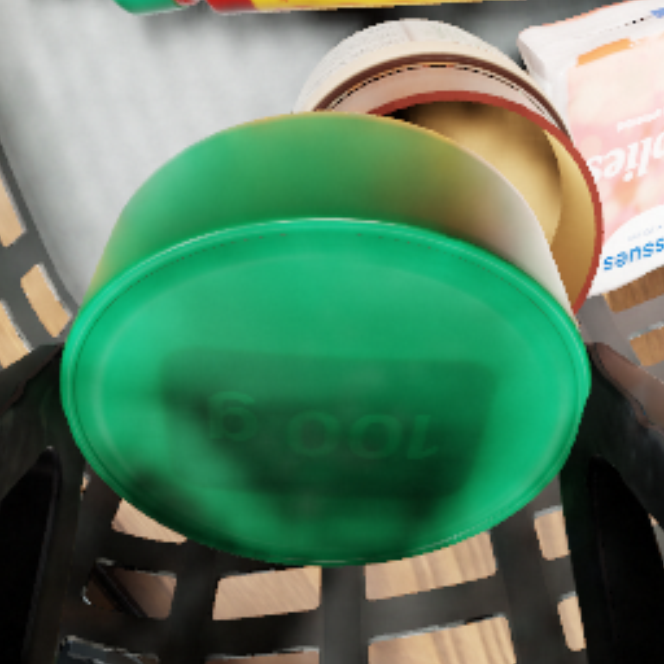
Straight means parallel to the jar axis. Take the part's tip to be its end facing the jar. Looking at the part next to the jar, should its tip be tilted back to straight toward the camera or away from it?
Its tip should be tilted back away from the camera.
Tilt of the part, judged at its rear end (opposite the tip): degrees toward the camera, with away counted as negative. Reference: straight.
-12°
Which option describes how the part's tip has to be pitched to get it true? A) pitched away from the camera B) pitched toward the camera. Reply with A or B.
A
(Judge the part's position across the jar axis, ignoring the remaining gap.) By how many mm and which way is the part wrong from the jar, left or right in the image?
20.3 mm left
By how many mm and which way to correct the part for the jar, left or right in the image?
20.3 mm right
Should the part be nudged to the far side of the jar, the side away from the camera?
Yes
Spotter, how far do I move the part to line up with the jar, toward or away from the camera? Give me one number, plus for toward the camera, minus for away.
-3.2 mm
